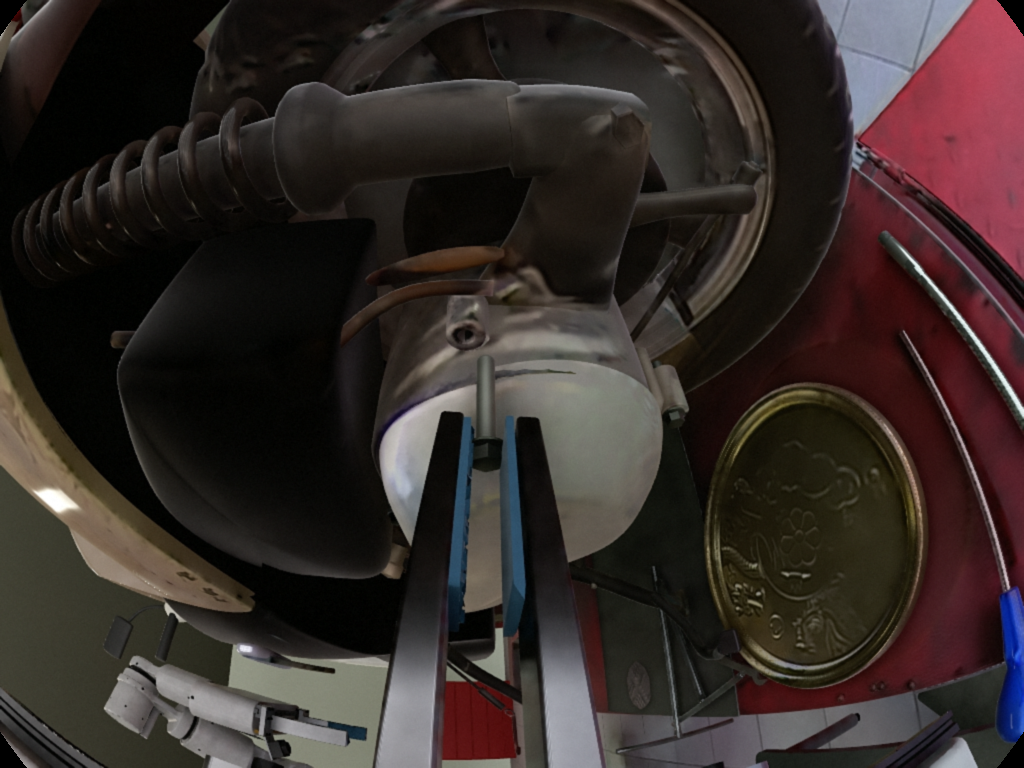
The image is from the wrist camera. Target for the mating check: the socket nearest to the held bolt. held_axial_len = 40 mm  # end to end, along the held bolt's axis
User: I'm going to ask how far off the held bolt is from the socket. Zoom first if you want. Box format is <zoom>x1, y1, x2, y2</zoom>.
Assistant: <zoom>400, 330, 540, 470</zoom>
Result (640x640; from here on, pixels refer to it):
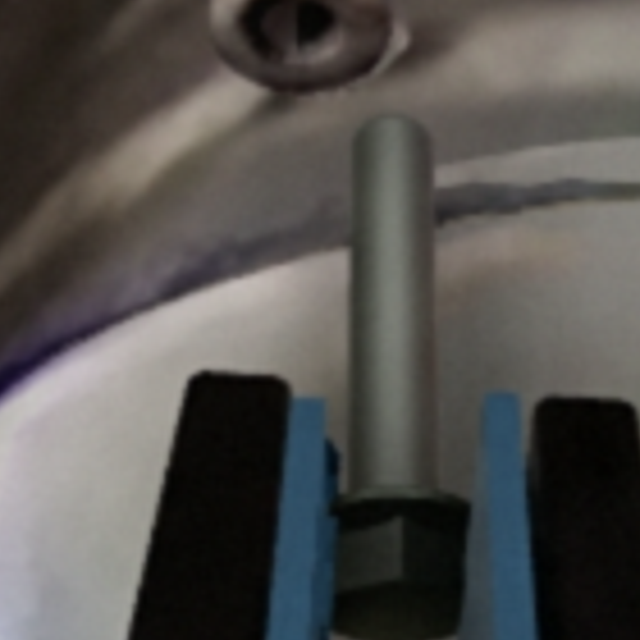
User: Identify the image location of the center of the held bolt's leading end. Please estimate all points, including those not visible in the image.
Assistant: (392, 138)
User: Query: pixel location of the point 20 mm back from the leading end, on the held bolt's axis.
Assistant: (393, 357)
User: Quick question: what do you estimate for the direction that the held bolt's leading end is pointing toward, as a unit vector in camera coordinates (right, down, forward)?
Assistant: [-0.04, -0.77, 0.64]
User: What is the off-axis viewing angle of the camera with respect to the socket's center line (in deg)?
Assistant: 44°
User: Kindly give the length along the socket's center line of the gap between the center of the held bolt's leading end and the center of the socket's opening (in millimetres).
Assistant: 15.6 mm
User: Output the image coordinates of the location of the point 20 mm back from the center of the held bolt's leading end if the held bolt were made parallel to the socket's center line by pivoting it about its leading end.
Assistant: (395, 357)
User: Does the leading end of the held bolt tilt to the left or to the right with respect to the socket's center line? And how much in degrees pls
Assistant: 0°
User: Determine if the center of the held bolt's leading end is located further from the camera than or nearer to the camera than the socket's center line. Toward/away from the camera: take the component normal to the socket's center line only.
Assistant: Nearer
